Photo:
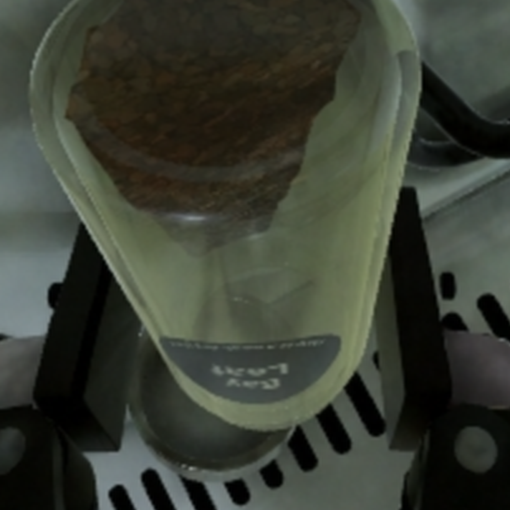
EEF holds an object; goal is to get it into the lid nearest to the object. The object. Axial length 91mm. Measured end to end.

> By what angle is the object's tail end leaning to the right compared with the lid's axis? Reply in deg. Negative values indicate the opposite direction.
-5.0

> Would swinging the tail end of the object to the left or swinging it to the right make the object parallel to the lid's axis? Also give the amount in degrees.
Right, 5.0°

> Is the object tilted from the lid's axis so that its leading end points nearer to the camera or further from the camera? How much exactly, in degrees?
Further, 0.7°

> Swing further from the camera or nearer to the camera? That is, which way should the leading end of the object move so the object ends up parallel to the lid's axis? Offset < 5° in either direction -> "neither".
neither
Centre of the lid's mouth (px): (217, 372)
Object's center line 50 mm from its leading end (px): (250, 231)
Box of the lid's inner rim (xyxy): [135, 297, 296, 459]
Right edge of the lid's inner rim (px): (297, 370)
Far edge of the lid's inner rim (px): (218, 297)
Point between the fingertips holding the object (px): (256, 211)
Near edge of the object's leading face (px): (270, 431)
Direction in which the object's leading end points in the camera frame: [0.04, 0.58, 0.81]
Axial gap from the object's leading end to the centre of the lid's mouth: 17.0 mm
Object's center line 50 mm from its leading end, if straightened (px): (277, 227)
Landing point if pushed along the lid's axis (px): (265, 364)
